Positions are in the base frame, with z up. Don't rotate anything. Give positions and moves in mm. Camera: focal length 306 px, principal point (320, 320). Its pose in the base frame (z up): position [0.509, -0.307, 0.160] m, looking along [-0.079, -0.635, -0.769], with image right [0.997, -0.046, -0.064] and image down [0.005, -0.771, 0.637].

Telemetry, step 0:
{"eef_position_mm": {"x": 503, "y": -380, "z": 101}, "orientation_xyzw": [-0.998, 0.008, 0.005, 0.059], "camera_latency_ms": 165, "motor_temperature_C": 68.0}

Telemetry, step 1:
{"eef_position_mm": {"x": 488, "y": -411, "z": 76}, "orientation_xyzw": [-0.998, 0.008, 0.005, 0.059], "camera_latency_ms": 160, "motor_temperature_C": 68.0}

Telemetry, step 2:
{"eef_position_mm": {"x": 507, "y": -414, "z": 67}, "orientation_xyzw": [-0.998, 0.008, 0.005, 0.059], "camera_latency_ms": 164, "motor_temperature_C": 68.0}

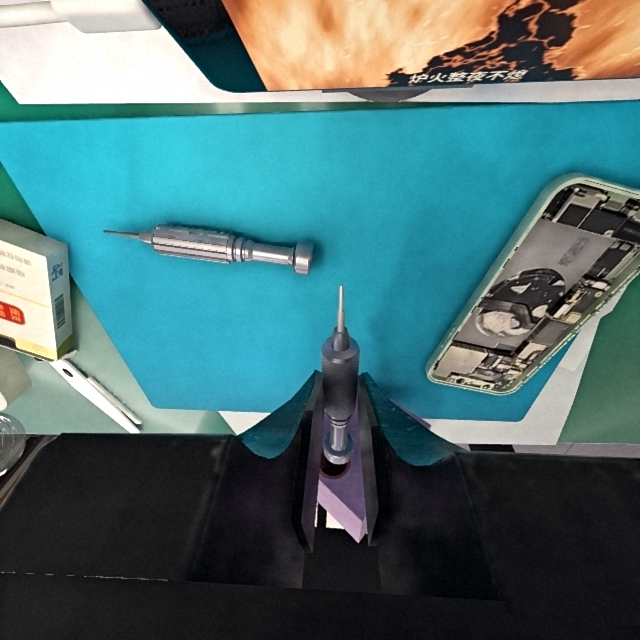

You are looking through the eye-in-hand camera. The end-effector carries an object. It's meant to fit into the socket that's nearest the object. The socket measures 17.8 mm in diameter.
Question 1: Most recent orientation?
[-0.998, 0.008, 0.005, 0.059]

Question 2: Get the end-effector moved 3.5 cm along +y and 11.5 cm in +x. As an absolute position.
{"x": 622, "y": -379, "z": 67}

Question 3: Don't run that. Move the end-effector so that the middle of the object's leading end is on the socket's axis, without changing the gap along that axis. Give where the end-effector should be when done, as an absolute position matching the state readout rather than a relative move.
{"x": 504, "y": -414, "z": 65}
